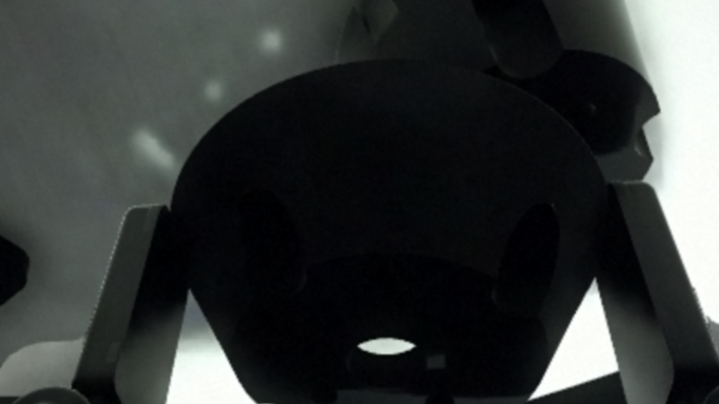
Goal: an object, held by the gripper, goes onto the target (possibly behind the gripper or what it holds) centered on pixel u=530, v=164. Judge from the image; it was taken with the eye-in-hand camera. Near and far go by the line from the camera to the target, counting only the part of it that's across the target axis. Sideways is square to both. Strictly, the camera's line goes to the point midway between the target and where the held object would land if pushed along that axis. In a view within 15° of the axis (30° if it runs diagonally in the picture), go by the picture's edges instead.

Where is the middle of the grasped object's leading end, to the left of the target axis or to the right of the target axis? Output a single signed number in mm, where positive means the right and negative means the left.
-28.7
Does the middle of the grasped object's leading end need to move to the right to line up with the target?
Yes
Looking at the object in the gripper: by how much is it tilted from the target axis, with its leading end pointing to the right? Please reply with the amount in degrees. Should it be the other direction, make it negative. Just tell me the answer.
9
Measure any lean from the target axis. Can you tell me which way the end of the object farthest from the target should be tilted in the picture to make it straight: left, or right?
Right
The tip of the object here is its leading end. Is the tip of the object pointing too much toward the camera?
No
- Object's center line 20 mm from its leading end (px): (386, 340)
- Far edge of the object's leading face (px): (441, 373)
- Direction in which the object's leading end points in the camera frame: [0.06, -0.69, 0.72]
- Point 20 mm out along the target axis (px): (567, 240)
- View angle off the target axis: 44°
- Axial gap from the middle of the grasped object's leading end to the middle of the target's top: 15.0 mm
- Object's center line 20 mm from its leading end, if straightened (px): (407, 340)
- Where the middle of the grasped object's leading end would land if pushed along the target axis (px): (370, 190)
